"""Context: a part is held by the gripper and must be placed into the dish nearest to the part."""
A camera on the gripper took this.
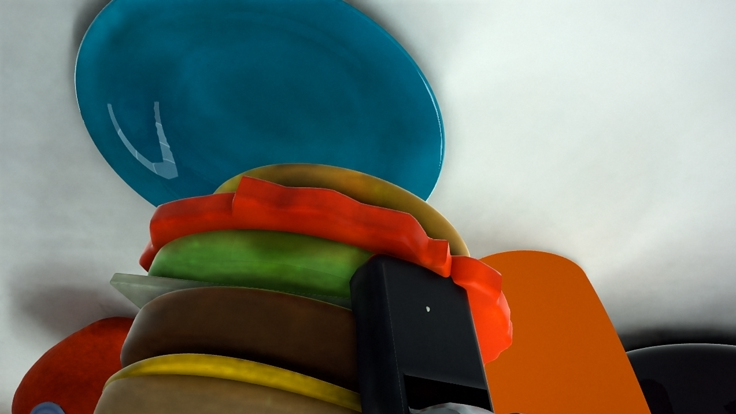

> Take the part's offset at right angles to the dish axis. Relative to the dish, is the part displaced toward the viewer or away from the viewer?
Toward the viewer

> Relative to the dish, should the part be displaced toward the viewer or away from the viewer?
Away from the viewer

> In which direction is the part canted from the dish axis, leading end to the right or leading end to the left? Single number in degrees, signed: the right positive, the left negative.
5

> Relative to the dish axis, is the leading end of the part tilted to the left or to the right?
Right

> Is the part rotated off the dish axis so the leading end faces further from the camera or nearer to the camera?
Nearer

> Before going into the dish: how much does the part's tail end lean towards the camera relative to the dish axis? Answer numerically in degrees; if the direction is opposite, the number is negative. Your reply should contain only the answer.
-5

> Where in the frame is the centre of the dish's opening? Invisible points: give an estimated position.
[263, 146]

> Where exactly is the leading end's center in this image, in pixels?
[340, 243]

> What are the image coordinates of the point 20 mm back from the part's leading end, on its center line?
[319, 320]

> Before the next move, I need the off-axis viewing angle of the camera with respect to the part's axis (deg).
59

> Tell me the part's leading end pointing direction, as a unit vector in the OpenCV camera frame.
[0.19, -0.79, 0.58]

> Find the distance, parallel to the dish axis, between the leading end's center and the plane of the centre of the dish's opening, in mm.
30.8 mm

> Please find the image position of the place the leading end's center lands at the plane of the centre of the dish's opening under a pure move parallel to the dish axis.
[354, 151]

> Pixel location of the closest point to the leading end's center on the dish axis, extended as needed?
[235, 236]

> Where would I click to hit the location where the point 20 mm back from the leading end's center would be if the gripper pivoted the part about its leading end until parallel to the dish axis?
[328, 319]
